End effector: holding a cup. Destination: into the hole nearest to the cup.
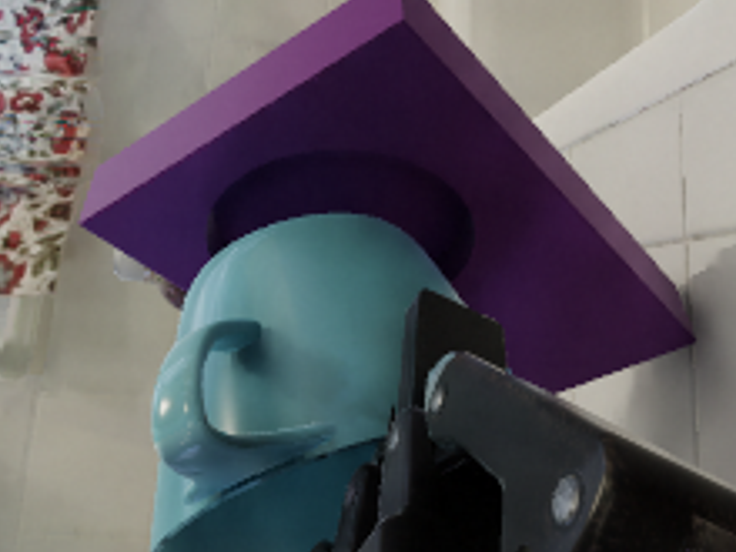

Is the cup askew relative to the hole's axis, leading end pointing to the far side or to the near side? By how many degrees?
6 deg to the near side
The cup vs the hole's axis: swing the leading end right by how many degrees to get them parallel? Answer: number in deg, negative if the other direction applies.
14
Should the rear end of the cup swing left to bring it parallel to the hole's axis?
yes
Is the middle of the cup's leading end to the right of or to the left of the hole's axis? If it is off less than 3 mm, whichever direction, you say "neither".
left
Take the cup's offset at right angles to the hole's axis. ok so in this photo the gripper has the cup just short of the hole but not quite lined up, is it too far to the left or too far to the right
too far to the left
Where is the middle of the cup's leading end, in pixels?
(303, 276)
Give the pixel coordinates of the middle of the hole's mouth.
(341, 243)
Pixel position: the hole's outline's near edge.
(345, 148)
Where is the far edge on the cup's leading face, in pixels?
(301, 328)
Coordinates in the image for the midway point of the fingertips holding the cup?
(443, 326)
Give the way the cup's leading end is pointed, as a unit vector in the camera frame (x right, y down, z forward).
[-0.26, -0.72, 0.65]
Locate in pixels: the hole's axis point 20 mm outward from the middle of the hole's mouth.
(341, 300)
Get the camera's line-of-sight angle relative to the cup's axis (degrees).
61
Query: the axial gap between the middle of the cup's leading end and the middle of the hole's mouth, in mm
11.5
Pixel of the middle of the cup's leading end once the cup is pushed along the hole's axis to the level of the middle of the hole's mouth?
(305, 244)
